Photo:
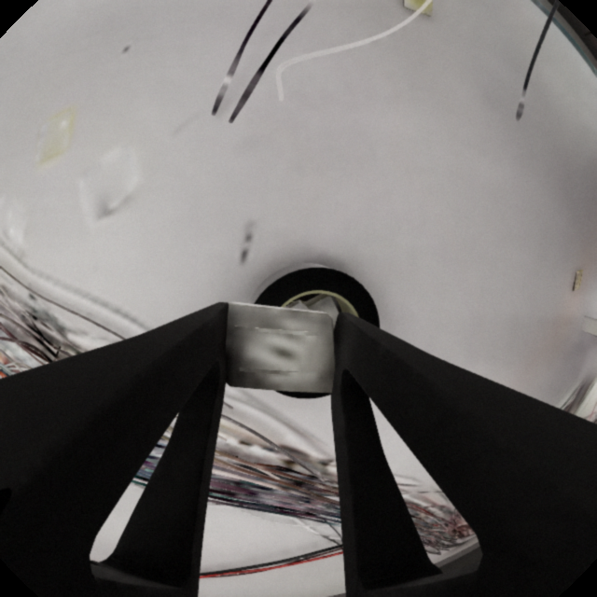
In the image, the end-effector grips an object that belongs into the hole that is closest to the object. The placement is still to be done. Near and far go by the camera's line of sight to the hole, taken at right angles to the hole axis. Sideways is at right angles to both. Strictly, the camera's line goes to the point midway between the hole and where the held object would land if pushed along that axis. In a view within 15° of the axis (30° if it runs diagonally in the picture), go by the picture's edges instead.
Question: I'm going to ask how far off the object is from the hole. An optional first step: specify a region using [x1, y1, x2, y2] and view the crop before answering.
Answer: [150, 150, 470, 470]
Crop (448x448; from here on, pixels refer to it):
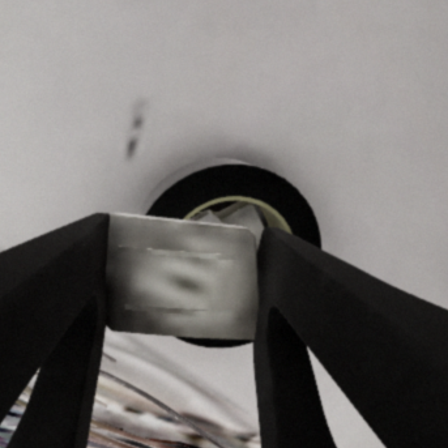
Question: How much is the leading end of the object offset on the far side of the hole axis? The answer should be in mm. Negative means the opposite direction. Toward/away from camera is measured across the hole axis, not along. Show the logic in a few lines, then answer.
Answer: Leading end at (182, 271), hole at (232, 264)
Gap along the axis ≈ 32.1 mm
Pushed straight in, it lands at (168, 228)
Its miss has a component of 61.7 px closer to the camera
Scale that way ≈ 3.38 px/mm
Offset = 61.7 / 3.38 = 18.3 mm
=> -18.3
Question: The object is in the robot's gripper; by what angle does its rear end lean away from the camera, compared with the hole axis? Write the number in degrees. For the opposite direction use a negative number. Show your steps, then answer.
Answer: If it were straight, the object would be seen about 22° from end-on
It's seen about 11° from end-on
Its rear end leans 22 - 11 = 11° closer to the camera, so its leading end points farther from the camera
=> -11
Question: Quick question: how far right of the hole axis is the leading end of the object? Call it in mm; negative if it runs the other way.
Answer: -10.8
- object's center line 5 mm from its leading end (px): (183, 277)
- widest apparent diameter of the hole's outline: 129 px
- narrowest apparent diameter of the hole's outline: 116 px
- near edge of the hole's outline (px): (202, 208)
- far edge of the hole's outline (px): (258, 312)
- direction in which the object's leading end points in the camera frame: [-0.09, -0.02, 1.00]
